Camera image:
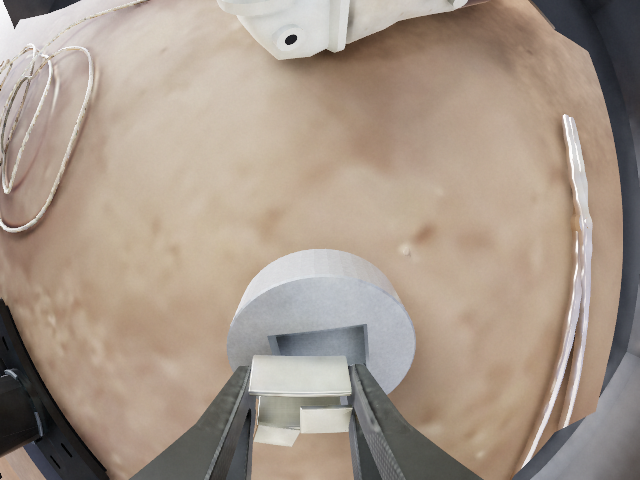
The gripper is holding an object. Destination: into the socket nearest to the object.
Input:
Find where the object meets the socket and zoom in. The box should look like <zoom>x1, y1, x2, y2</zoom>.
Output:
<zoom>150, 220, 410, 480</zoom>
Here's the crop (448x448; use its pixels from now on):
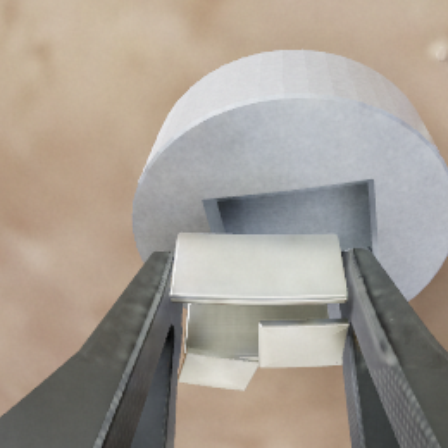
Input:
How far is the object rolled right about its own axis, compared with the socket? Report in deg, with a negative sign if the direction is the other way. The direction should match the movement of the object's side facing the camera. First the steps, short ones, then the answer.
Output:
Across its leading end, its midline runs from (184, 262) to (330, 263)
Matched to the socket, that would run from (186, 270) to (330, 255)
So it's rolled about 10° right
Final answer: +10
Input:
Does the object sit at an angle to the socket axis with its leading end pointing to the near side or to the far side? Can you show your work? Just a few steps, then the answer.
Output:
Leading end at (257, 264)
20 mm back along its center line: (258, 343)
If it were straight, that would be at (254, 335)
The difference has a component of 8.7 px to the far side
At about 2.98 px/mm, that's 8.7 / 2.98 = 2.9 mm
Its rear end leans asin(2.9 / 20) = 8° that way, so its leading end points to the near side
Final answer: Near side
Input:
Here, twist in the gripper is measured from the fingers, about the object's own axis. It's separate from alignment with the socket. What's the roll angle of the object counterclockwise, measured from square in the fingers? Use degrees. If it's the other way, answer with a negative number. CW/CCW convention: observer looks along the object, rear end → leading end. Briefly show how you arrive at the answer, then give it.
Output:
Across its leading end, its midline runs from (184, 262) to (330, 263)
Square in the fingers, that would run from (184, 262) to (330, 263)
So it's rolled about 0°
Final answer: 0
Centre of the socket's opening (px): (296, 243)
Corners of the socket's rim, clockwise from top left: (201, 199), (374, 178), (379, 278), (230, 295)
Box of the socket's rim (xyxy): [201, 178, 379, 295]
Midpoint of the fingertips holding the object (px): (260, 268)
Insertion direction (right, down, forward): [-0.03, -0.31, 0.95]
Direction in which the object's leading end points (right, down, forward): [-0.06, -0.45, 0.89]
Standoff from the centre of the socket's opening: 7.5 mm
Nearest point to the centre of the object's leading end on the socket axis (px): (297, 266)
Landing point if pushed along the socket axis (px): (258, 242)
